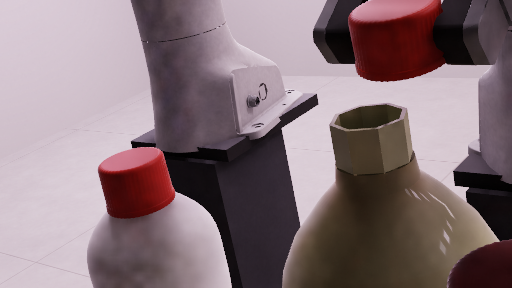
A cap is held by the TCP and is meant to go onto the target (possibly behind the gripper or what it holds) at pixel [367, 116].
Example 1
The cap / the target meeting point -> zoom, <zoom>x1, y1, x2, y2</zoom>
<zoom>250, 0, 500, 250</zoom>
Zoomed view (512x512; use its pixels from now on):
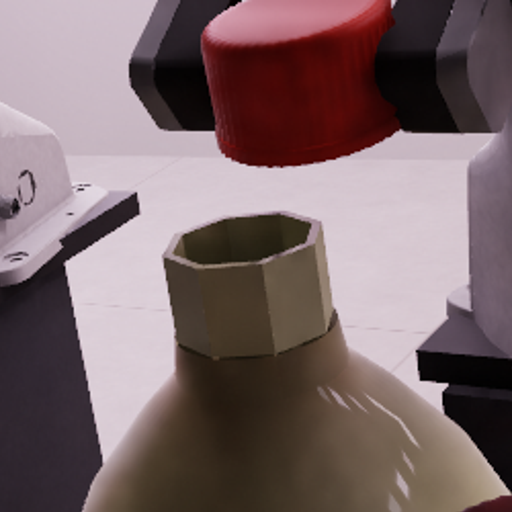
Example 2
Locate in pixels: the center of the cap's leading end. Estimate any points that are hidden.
[314, 125]
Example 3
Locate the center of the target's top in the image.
[241, 238]
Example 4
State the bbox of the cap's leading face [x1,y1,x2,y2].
[218, 85, 415, 168]
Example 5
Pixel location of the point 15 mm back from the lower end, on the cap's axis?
[297, 36]
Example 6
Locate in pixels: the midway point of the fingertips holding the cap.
[297, 114]
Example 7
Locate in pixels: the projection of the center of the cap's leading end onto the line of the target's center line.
[228, 156]
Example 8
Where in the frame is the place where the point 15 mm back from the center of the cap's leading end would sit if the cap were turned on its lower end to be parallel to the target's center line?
[302, 32]
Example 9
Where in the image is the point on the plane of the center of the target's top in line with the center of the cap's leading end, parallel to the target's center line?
[325, 205]
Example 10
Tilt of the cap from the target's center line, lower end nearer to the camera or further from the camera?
further
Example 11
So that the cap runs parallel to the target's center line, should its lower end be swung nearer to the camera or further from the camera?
nearer
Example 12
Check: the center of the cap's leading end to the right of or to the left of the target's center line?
right
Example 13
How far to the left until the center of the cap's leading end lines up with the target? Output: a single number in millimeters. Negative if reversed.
13.7
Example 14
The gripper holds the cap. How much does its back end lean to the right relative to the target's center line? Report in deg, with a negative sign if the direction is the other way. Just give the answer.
-4
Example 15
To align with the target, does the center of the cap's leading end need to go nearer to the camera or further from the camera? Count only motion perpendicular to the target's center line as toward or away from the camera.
nearer
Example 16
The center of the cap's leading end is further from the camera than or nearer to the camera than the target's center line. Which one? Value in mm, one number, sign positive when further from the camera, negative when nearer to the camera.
10.1
